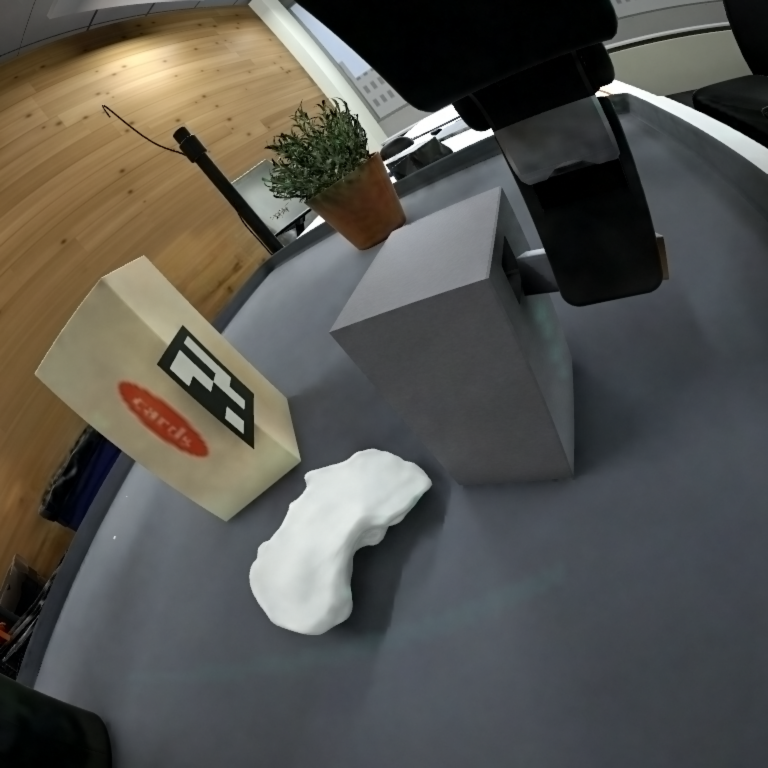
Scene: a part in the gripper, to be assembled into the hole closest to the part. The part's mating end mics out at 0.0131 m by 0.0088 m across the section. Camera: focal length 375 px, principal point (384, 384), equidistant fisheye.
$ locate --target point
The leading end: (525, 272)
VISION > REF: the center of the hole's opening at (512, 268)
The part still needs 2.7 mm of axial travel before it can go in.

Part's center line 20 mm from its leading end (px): (610, 260)
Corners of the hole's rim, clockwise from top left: (504, 234), (521, 270), (520, 306), (501, 265)
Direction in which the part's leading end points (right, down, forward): [-0.81, 0.05, 0.58]
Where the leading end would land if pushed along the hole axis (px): (515, 275)
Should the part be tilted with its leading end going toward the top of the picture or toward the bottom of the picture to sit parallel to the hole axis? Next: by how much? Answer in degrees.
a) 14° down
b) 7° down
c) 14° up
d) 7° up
b
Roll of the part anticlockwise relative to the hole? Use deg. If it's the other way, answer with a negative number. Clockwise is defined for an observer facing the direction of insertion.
-23
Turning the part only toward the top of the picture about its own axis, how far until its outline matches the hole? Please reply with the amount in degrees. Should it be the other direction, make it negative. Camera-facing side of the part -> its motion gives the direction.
-23
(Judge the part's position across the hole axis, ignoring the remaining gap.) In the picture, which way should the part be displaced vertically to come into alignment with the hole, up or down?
Up
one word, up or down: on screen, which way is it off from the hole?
down
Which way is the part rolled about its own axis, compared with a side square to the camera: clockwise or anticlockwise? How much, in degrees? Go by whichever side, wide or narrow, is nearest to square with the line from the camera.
8° anticlockwise
